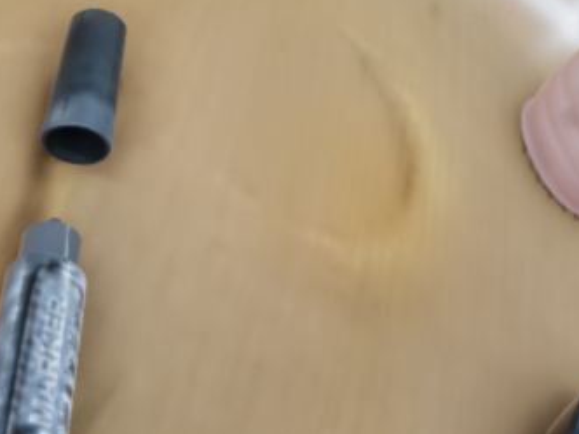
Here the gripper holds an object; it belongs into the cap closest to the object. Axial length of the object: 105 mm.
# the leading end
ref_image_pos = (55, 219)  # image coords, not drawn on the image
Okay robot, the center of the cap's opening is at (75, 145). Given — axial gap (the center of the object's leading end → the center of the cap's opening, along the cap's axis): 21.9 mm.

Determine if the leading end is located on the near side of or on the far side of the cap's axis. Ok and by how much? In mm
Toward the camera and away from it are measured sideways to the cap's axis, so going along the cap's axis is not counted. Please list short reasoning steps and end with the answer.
Leading end at (55, 219), cap at (75, 145)
Gap along the axis ≈ 21.9 mm
Pushed straight in, it lands at (69, 148)
Its miss has a component of 4.0 px to the far side
Scale that way ≈ 2.15 px/mm
Offset = 4.0 / 2.15 = 1.9 mm
Answer: 1.9 mm to the far side
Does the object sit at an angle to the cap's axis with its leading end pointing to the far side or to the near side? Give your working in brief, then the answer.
If it were straight, the object would be seen about 61° from end-on
It's seen about 46° from end-on
Its tail end leans 61 - 46 = 15° to the near side, so its leading end points to the far side
Answer: far side
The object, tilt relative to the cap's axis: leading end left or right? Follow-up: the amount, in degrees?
1° left
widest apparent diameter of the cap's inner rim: 62 px
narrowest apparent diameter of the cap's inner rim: 35 px
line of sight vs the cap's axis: 56°
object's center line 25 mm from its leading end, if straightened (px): (38, 311)
